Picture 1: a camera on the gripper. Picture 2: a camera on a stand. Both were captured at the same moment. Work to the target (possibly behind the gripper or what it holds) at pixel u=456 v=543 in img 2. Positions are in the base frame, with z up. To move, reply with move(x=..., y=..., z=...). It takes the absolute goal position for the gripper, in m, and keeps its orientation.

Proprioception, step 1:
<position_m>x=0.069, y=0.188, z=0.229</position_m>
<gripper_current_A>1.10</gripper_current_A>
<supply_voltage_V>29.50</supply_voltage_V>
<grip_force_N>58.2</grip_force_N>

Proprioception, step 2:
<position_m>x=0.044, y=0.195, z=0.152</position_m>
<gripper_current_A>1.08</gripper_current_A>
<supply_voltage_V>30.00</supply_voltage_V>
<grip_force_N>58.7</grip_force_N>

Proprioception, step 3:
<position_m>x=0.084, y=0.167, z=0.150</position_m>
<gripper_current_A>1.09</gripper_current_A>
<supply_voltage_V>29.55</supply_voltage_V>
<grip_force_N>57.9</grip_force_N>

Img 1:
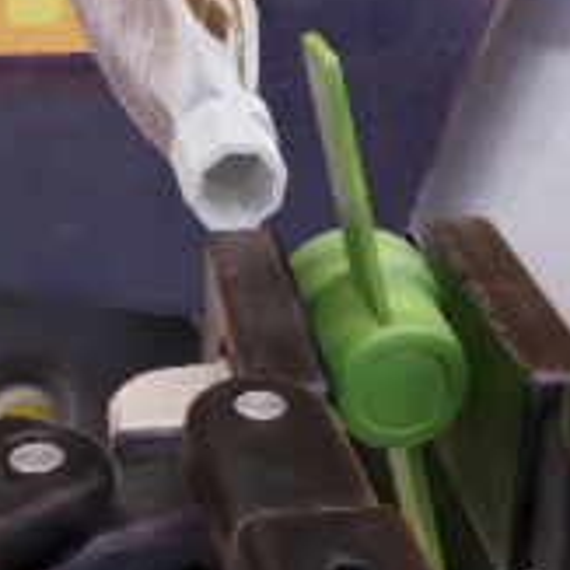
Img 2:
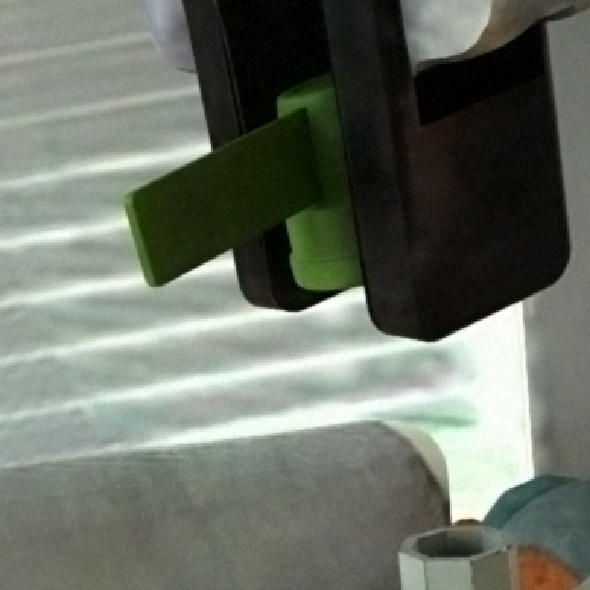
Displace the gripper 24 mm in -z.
move(x=0.084, y=0.167, z=0.126)

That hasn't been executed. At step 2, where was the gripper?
x=0.044, y=0.195, z=0.152

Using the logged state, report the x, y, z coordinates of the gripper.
x=0.084, y=0.167, z=0.150
